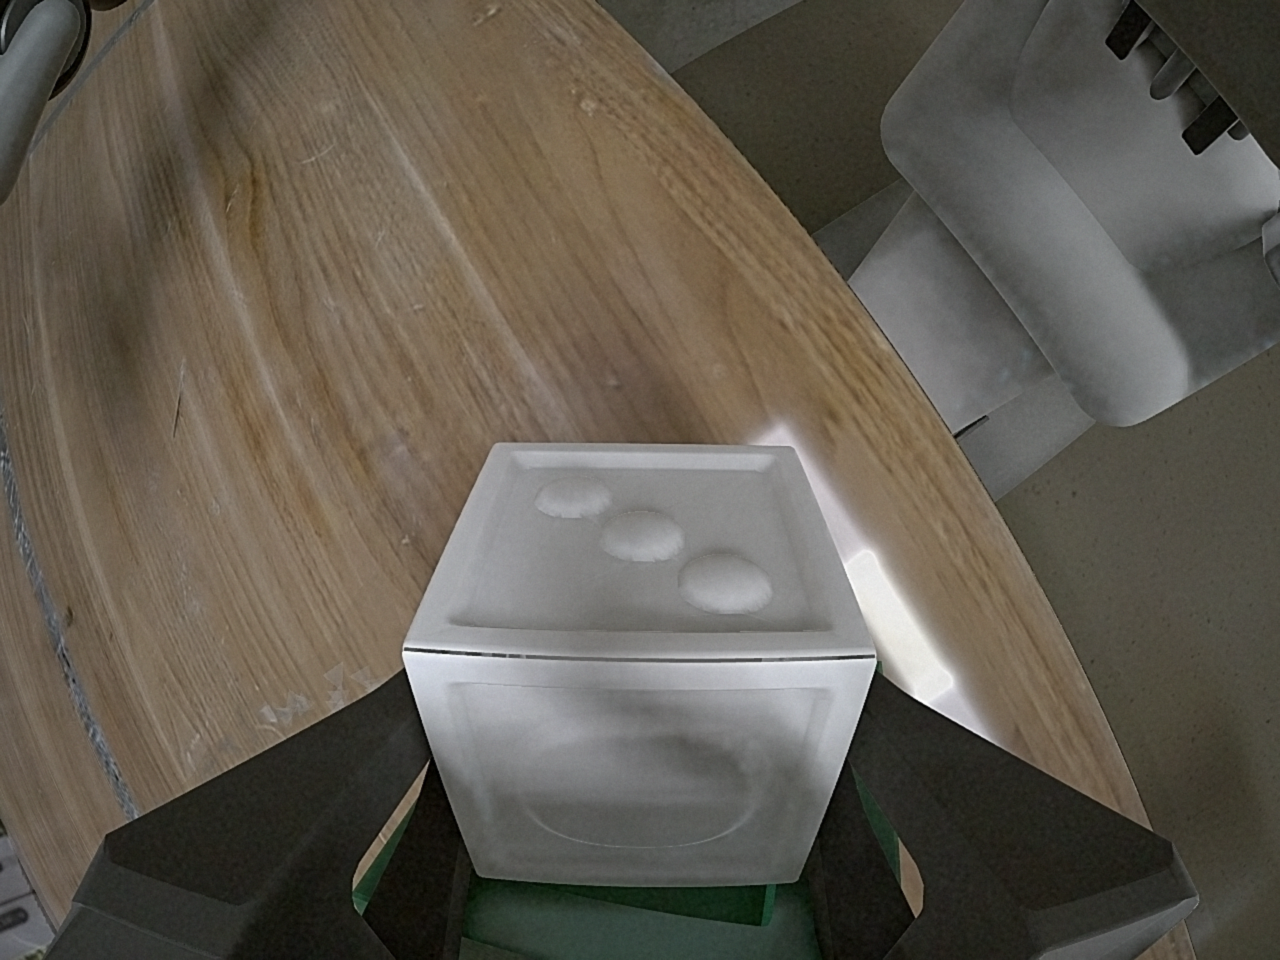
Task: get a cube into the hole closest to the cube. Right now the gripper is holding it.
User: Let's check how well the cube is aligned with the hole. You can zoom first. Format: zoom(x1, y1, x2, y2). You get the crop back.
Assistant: zoom(310, 170, 1100, 960)
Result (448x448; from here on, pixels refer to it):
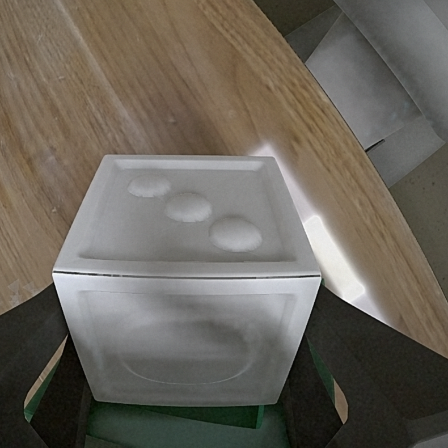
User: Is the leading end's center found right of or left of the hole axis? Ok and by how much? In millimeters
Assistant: 0.5 mm left
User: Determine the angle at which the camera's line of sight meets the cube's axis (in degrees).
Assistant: 37
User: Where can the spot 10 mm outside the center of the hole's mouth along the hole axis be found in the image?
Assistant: (188, 330)
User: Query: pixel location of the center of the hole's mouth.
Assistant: (188, 350)
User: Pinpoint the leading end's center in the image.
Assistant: (187, 336)
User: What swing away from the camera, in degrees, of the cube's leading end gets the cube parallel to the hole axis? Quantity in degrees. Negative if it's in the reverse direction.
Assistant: -8
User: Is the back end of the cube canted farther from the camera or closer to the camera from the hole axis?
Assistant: closer
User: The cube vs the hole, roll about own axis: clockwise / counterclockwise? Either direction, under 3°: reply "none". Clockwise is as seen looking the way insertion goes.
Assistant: counterclockwise
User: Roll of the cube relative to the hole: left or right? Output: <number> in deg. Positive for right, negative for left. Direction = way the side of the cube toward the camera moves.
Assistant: 13
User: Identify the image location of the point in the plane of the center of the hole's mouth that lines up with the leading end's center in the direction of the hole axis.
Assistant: (187, 350)
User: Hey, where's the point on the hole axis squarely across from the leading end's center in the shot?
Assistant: (188, 336)
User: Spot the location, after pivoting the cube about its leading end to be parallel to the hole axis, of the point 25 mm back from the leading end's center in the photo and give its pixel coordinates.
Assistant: (186, 276)
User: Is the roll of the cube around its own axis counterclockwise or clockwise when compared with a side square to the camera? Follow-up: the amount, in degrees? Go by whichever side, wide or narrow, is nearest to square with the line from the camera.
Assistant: 1° clockwise
